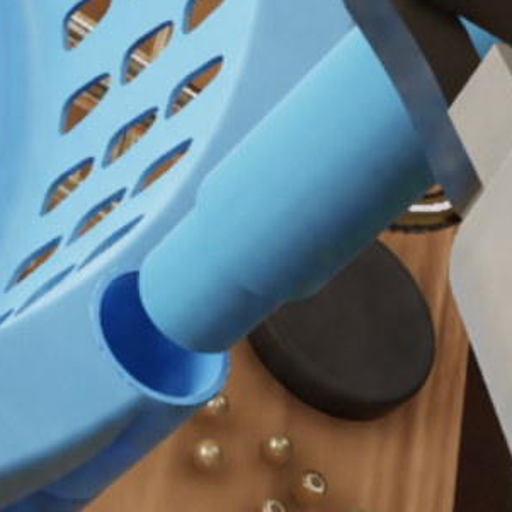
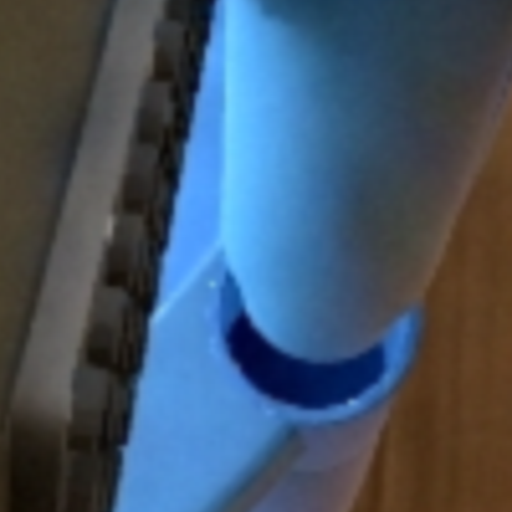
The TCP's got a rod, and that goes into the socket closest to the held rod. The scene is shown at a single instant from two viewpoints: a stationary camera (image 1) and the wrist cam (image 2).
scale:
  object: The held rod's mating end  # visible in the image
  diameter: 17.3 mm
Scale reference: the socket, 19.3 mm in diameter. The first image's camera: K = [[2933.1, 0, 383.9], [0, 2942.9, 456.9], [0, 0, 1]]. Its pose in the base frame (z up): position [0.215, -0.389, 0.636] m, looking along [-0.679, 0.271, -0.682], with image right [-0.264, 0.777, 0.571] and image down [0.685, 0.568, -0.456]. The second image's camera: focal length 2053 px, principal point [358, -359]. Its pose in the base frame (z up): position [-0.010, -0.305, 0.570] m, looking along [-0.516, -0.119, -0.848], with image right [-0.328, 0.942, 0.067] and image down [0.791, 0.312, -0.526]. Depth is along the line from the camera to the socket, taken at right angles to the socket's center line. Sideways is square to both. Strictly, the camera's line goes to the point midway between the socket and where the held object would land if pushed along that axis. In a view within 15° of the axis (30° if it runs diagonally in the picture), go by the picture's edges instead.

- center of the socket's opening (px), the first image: [161, 333]
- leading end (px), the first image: [190, 301]
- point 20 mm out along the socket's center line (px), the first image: [239, 261]
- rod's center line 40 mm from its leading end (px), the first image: [353, 146]
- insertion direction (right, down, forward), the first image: [-0.57, 0.46, 0.68]
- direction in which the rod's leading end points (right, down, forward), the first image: [-0.57, 0.46, 0.68]
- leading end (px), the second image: [323, 277]
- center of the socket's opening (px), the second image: [314, 311]
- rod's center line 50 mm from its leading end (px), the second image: [354, 116]
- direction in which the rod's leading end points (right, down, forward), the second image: [-0.06, 0.53, 0.85]
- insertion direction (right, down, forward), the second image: [-0.07, 0.53, 0.85]
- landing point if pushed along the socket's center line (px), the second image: [320, 293]
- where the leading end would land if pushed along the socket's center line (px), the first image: [166, 324]
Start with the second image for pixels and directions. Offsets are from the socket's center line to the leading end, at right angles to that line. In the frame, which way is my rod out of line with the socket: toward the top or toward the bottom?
top
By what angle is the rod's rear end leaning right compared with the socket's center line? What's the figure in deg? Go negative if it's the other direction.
0
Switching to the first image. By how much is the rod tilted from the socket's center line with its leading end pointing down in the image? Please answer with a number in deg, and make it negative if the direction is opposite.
0
